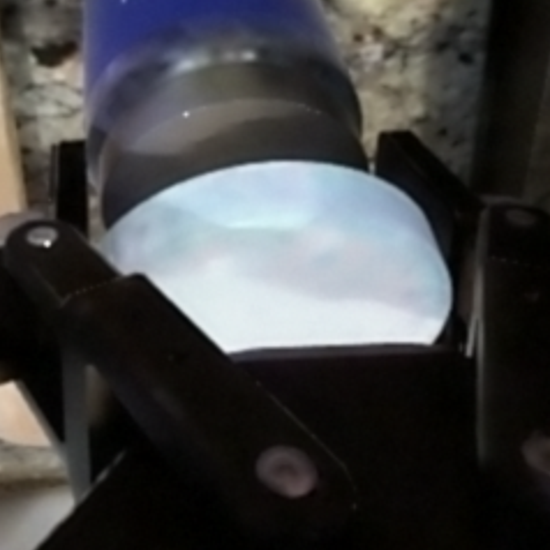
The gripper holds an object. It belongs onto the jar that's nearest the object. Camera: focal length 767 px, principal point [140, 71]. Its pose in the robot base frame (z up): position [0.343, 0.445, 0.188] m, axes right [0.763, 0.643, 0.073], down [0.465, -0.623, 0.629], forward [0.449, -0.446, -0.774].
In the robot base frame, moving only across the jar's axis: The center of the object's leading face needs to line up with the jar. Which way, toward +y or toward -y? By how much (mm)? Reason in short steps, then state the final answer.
Move to the right ≈ -0.4 mm, along [0.60, 0.80, 0.00]
Move further from the camera ≈ 3.8 mm, along [0.80, -0.60, 0.00]
y: -0.4 × 0.8 + 3.8 × -0.6 = -2.6 mm
Answer: 2.6 mm -y
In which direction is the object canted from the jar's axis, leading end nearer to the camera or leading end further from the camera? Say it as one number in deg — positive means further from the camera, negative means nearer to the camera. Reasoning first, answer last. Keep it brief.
Leading end at [255, 281]
10 mm back along its center line: [266, 329]
If it were straight, that would be at [266, 328]
The difference has a component of 0.5 px further from the camera
At about 3.09 px/mm, that's 0.5 / 3.09 = 0.2 mm
Its rear end leans asin(0.2 / 10) = 1° that way, so its leading end points nearer to the camera
Answer: -1
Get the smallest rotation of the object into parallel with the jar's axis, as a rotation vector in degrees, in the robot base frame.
[-1, 0, 0]
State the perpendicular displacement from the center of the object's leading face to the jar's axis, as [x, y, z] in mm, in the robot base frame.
[2.8, -2.6, 0.0]
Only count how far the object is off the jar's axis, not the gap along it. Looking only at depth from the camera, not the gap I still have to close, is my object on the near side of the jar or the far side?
It's on the near side.
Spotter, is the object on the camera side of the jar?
Yes
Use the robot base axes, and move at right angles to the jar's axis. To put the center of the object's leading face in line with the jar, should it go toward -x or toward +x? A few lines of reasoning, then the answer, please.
Move to the right ≈ -0.4 mm, along [0.60, 0.80, 0.00]
Move further from the camera ≈ 3.8 mm, along [0.80, -0.60, 0.00]
x: -0.4 × 0.6 + 3.8 × 0.8 = 2.8 mm
Answer: +x
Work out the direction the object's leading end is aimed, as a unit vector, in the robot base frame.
[-0.01, 0.02, -1.00]
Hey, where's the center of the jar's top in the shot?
[236, 203]
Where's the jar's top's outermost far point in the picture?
[253, 281]
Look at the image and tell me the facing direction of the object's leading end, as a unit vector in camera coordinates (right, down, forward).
[-0.07, -0.64, 0.76]
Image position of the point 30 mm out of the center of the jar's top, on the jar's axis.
[263, 327]
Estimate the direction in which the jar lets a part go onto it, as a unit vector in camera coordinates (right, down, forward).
[-0.07, -0.63, 0.77]
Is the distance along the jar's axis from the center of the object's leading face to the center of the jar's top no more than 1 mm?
no
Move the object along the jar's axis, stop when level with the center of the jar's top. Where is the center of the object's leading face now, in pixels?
[235, 191]
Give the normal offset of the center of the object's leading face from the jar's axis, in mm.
3.8
